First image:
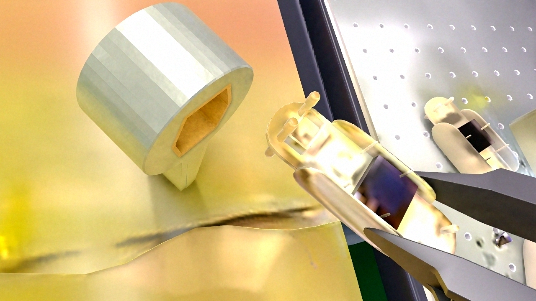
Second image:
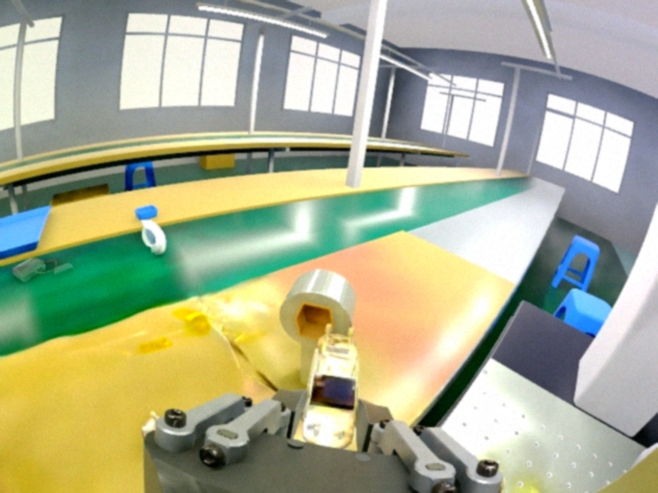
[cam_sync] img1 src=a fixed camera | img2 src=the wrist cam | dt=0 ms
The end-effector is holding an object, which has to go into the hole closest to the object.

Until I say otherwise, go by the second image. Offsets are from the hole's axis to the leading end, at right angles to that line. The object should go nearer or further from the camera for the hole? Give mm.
Further, 11 mm.

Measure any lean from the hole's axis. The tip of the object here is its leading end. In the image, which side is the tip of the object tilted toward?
Left

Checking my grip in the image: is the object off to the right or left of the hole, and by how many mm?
Right, 21 mm

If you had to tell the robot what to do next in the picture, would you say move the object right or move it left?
I'd say move it left.
